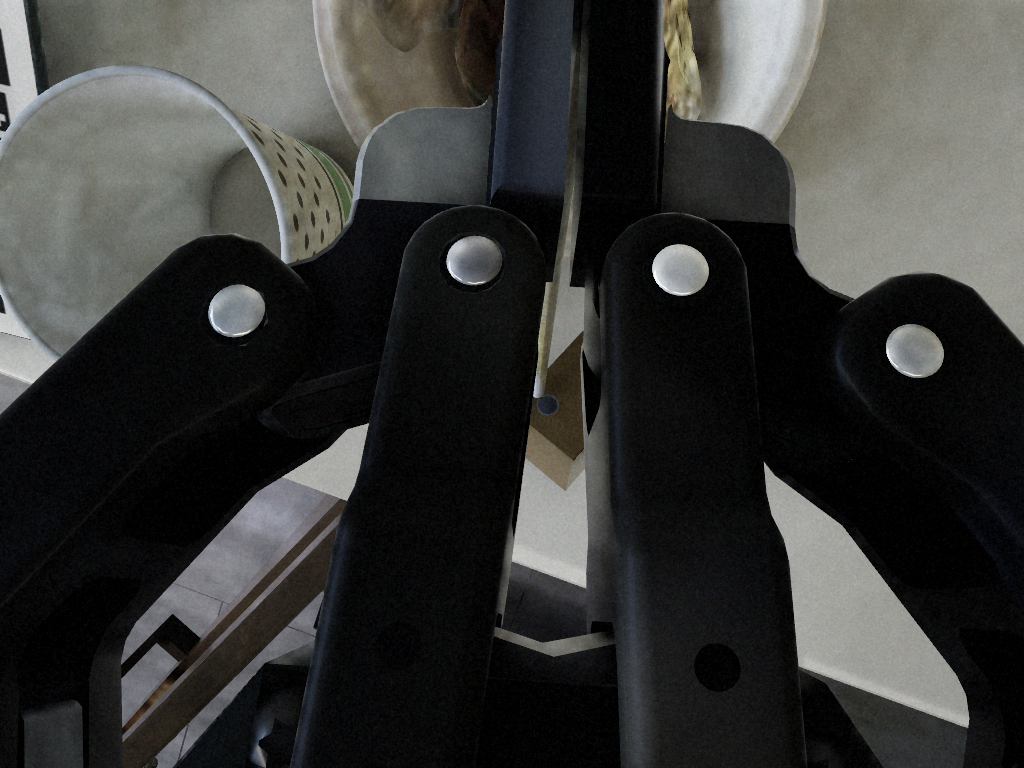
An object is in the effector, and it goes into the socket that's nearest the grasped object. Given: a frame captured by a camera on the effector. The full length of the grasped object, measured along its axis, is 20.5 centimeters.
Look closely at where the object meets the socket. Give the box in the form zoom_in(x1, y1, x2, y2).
zoom_in(490, 340, 590, 440)
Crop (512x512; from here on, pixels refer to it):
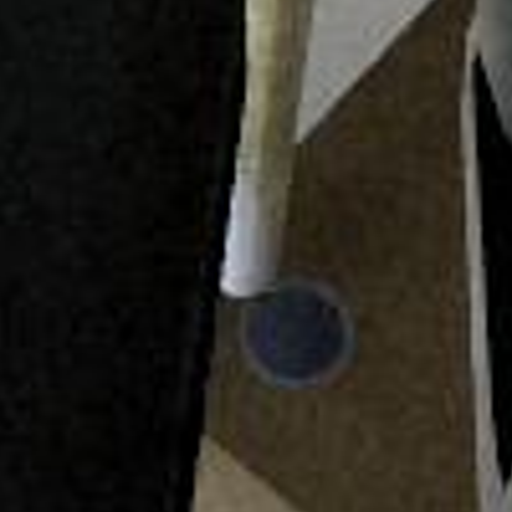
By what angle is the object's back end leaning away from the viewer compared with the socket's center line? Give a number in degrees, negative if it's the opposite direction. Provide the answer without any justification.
-6
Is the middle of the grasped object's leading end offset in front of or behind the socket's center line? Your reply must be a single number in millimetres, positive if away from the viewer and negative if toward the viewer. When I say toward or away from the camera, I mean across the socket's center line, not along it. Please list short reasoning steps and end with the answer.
Leading end at (244, 264), socket at (295, 332)
Gap along the axis ≈ 2.2 mm
Pushed straight in, it lands at (242, 276)
Its miss has a component of 49.7 px away from the viewer
Scale that way ≈ 14.57 px/mm
Offset = 49.7 / 14.57 = 3.4 mm
So: 3.4
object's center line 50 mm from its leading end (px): (269, 17)
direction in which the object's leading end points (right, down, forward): [0.00, 0.27, 0.96]
